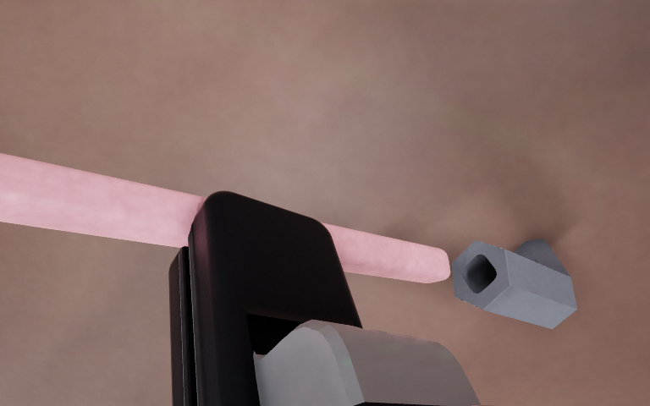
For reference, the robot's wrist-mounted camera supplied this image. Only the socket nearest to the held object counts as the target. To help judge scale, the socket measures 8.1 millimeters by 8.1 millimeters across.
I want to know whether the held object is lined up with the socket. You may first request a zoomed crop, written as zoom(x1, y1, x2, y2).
zoom(360, 196, 570, 406)
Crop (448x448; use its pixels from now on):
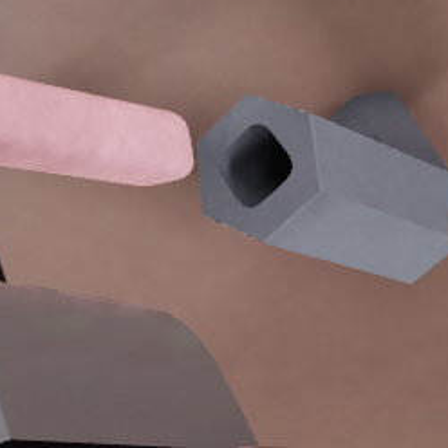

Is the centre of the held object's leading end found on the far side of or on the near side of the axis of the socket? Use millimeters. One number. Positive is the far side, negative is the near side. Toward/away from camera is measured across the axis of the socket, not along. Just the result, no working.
2.9

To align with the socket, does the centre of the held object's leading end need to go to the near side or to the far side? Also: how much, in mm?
2.9 mm to the near side

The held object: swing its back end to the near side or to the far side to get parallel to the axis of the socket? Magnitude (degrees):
5° to the far side

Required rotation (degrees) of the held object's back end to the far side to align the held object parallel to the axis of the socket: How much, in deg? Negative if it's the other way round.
5

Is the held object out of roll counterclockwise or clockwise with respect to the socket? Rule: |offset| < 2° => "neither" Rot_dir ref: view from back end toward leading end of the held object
clockwise

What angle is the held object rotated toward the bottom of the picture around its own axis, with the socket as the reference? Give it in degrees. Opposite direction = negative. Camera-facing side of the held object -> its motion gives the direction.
29

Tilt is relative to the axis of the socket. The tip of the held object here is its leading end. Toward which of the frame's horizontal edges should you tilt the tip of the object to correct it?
Toward the bottom edge

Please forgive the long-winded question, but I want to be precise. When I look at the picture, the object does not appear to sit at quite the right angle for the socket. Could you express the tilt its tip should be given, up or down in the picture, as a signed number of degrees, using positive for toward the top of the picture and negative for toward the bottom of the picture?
-5°
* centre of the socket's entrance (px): (253, 165)
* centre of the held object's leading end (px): (171, 151)
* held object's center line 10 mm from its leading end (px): (115, 141)
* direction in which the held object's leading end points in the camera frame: [0.75, 0.20, 0.63]
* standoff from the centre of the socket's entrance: 10.7 mm
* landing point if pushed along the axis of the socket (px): (229, 171)
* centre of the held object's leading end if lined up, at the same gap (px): (196, 144)
